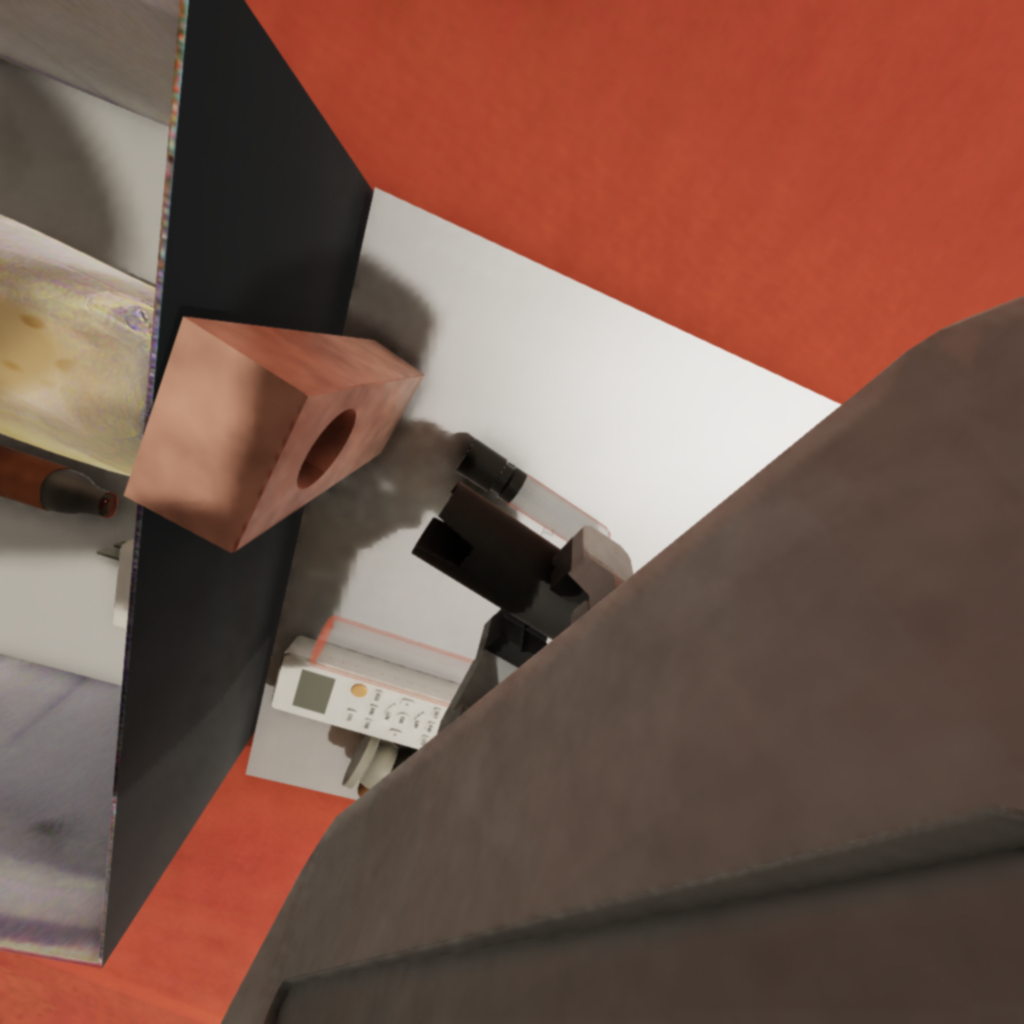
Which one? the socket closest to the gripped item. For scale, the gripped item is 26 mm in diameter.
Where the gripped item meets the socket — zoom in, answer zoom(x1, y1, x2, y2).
zoom(210, 290, 640, 720)
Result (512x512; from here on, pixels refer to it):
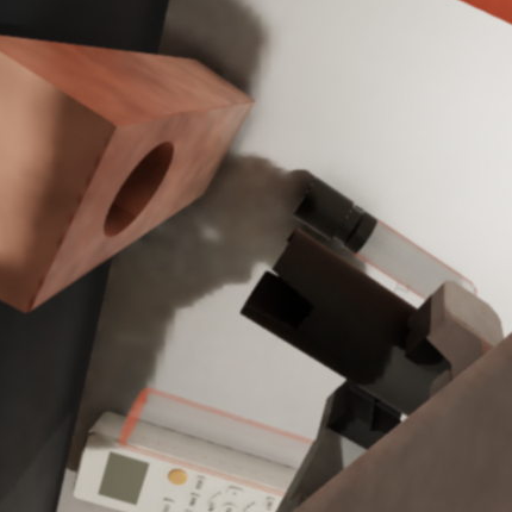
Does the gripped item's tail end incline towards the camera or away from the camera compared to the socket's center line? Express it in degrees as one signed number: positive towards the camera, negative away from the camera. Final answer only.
-1
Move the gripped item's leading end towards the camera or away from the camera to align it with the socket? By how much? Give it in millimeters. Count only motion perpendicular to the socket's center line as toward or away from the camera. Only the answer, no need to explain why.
away, 4.2 mm
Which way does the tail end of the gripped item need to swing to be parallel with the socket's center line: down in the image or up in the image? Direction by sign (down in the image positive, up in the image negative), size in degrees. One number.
-1
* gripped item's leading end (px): [268, 270]
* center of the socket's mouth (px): [140, 189]
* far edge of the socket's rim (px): [152, 196]
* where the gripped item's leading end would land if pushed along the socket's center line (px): [135, 188]
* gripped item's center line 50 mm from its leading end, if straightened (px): [425, 366]
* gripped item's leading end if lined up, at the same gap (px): [269, 268]
